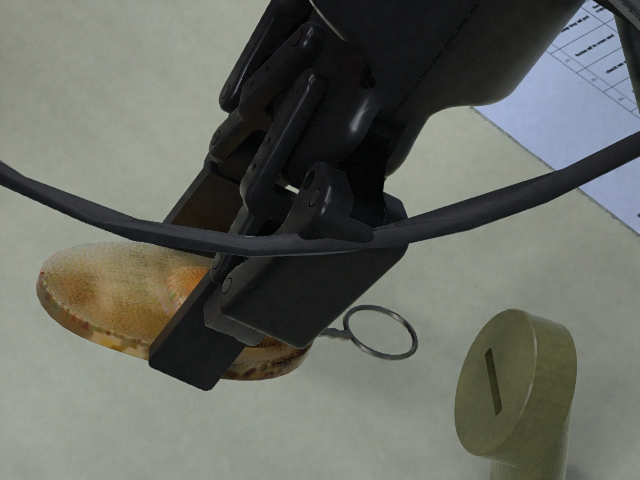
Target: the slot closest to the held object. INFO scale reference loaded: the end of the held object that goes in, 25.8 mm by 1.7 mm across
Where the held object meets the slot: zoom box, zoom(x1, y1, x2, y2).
zoom(310, 200, 590, 480)
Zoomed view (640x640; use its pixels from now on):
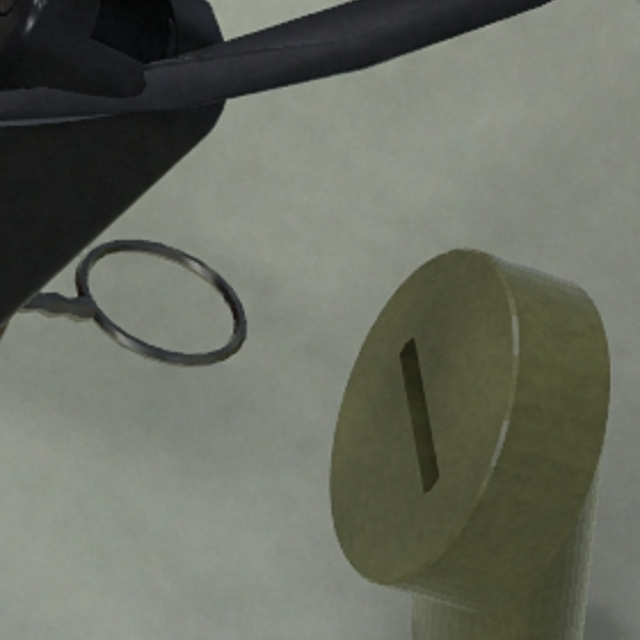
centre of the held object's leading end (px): (245, 317)
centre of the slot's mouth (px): (419, 414)
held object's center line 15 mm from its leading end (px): (147, 300)
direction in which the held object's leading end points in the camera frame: [0.94, 0.18, 0.30]
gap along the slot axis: 33 mm
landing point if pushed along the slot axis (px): (442, 379)
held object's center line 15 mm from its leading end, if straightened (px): (153, 288)
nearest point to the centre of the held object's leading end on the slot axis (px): (223, 353)

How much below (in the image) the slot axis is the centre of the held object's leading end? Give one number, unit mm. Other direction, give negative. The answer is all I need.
-6

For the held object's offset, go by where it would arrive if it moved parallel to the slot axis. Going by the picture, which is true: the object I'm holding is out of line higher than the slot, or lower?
higher

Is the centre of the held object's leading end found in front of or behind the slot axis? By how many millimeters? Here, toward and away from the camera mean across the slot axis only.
4 mm in front

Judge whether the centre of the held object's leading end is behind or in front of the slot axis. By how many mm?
4 mm in front

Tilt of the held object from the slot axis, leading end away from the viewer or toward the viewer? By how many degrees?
4.9 degrees toward

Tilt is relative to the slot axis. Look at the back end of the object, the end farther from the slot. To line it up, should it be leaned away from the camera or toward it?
Toward it

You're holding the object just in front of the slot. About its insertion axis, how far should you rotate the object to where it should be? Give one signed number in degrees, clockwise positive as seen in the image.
+6.5°

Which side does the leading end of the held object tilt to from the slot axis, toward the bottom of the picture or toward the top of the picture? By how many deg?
6.7 degrees up

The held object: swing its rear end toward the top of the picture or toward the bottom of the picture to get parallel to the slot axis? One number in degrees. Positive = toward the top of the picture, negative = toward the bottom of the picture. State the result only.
6.7
